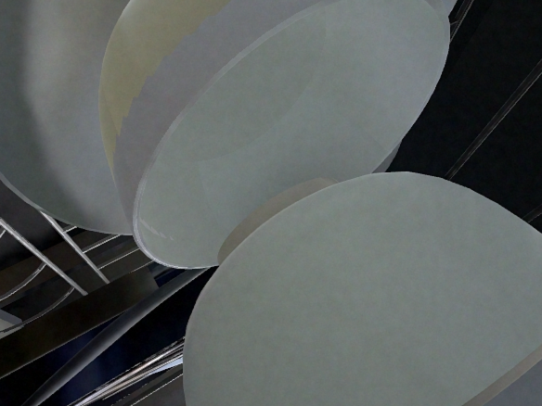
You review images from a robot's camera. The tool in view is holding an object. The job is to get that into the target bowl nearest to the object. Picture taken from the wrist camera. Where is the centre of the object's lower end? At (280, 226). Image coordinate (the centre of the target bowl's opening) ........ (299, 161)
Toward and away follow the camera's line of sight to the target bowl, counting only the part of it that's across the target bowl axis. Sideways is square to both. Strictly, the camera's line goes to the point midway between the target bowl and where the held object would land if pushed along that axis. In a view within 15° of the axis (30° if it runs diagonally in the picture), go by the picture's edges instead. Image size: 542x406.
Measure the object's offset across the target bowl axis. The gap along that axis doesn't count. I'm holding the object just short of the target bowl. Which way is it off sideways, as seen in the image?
Left.

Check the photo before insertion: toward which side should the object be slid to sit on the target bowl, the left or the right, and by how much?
The right, 18.1 mm

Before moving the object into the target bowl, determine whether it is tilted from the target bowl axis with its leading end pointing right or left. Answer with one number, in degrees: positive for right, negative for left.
0

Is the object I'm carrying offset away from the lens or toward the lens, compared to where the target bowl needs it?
It's offset away from the lens.

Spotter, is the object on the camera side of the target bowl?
No

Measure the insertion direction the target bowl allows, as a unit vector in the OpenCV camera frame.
[-0.53, -0.77, 0.37]

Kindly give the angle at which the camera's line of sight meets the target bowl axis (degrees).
65

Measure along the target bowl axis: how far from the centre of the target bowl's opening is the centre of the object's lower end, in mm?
10.4 mm

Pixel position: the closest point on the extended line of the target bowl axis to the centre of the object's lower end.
(318, 185)

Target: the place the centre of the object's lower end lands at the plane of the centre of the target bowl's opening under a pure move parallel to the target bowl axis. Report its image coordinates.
(264, 203)
